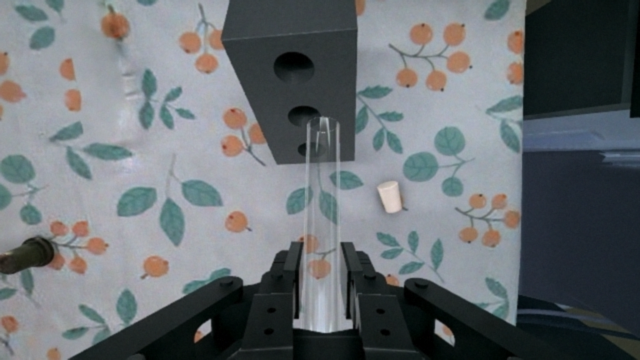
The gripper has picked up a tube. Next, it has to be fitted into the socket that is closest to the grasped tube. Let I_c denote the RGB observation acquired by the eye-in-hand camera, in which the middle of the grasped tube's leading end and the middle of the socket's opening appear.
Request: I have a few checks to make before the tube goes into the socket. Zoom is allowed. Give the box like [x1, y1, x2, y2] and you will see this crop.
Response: [230, 80, 400, 250]
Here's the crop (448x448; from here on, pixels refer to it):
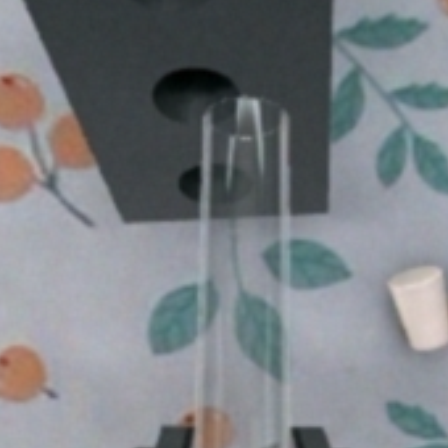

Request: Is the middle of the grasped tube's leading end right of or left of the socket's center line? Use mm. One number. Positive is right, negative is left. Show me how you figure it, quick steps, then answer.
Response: Leading end at [245, 117], socket at [196, 98]
Gap along the axis ≈ 4.5 mm
Pushed straight in, it lands at [245, 102]
Its miss has a component of 49.2 px right
Scale that way ≈ 4.24 px/mm
Offset = 49.2 / 4.24 = 11.6 mm
Final answer: 11.6

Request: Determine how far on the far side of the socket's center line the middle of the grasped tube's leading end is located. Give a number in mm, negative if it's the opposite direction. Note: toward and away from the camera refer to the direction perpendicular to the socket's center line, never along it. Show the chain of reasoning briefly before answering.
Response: Leading end at [245, 117], socket at [196, 98]
Gap along the axis ≈ 4.5 mm
Pushed straight in, it lands at [245, 102]
Its miss has a component of 3.6 px away from the camera
Scale that way ≈ 2.76 px/mm
Offset = 3.6 / 2.76 = 1.3 mm
Final answer: 1.3

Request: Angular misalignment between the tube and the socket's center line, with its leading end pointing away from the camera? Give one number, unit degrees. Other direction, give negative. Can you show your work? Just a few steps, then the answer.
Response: If it were straight, the tube would be seen about 52° from end-on
It's seen about 61° from end-on
Its rear end leans 61 - 52 = 9° away from the camera, so its leading end points towards the camera
Final answer: -9
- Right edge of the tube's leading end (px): [287, 118]
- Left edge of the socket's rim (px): [152, 97]
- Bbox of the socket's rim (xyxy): [152, 67, 240, 125]
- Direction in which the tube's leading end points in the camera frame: [0.01, -0.95, 0.31]
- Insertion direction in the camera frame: [0.00, -0.89, 0.46]
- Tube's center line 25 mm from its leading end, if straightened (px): [246, 209]
